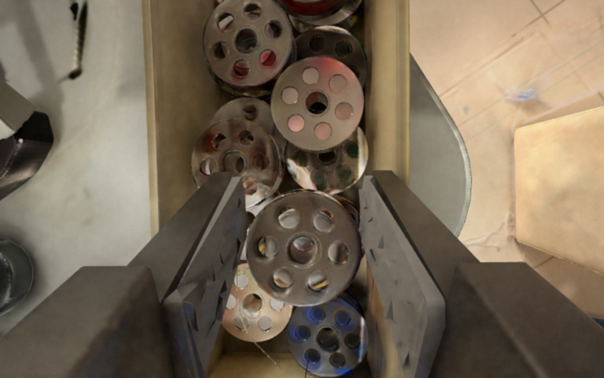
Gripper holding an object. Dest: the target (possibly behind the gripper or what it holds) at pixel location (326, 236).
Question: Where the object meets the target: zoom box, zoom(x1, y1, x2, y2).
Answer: zoom(200, 120, 410, 330)
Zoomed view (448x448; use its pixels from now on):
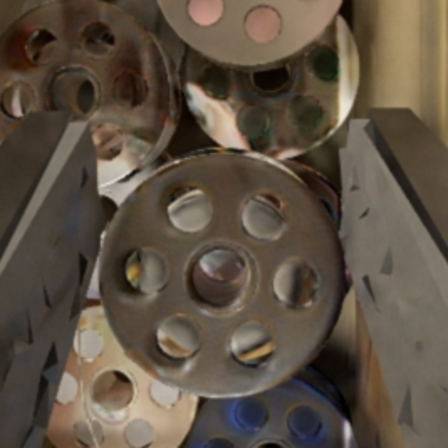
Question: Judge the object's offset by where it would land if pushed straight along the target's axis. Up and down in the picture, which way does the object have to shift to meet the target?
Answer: Down
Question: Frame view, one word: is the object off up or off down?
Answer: up
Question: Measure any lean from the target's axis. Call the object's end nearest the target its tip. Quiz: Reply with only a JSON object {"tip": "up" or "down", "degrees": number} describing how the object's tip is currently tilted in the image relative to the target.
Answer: {"tip": "up", "degrees": 2}
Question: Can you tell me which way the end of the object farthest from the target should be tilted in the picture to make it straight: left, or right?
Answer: Left
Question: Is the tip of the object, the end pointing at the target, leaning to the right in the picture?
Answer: No
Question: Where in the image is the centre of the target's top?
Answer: (270, 248)
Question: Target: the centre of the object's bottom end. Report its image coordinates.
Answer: (222, 255)
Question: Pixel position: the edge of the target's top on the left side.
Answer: (181, 247)
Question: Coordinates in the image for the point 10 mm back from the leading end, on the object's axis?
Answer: (221, 275)
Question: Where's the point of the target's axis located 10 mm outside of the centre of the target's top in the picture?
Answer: (270, 261)
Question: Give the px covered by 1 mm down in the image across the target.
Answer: 6.7
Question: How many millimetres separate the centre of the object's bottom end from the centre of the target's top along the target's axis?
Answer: Can't tell exactly when looking along the axis: roughly 11 to 22 mm. A look from the side would help.
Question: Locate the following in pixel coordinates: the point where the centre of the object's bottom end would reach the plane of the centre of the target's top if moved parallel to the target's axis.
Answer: (232, 232)
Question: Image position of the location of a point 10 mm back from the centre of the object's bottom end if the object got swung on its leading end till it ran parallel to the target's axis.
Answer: (215, 272)
